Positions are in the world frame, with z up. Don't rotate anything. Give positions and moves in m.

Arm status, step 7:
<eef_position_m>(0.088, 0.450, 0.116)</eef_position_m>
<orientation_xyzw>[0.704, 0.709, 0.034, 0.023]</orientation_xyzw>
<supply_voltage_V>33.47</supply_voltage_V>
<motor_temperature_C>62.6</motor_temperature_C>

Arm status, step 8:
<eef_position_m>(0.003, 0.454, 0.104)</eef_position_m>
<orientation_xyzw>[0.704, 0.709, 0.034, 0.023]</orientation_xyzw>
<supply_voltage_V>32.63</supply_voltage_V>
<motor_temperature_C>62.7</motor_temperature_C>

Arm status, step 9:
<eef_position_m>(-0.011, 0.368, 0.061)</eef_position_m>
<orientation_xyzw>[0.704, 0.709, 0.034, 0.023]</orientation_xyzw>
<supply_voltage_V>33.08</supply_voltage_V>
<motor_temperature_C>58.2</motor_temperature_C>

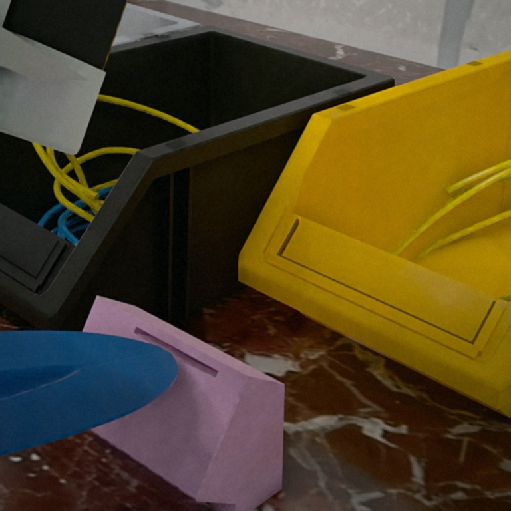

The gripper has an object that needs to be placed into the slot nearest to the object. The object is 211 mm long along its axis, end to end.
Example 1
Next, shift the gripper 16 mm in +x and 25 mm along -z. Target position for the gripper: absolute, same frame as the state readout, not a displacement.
(0.005, 0.368, 0.036)
